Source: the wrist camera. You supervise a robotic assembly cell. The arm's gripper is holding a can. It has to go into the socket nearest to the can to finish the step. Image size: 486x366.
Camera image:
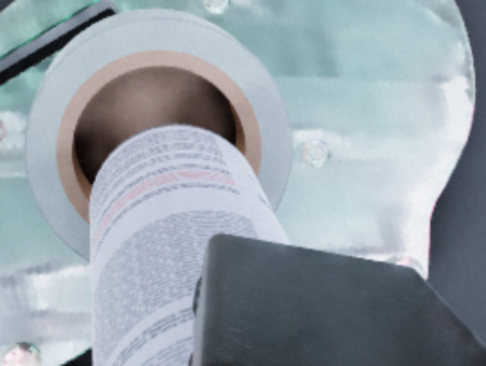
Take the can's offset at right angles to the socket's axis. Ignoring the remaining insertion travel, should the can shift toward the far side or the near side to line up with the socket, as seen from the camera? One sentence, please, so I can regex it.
It should shift toward the near side.

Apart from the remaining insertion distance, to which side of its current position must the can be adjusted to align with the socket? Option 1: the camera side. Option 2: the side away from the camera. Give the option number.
1

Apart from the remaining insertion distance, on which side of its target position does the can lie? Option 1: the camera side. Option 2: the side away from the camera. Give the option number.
2

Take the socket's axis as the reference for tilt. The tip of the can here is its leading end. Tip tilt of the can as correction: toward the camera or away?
As correction, the tip should be tilted 6° away from the camera.

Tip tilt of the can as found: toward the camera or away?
As found, the tip is tilted 6° toward the camera.

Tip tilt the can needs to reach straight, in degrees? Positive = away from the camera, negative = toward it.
+6°
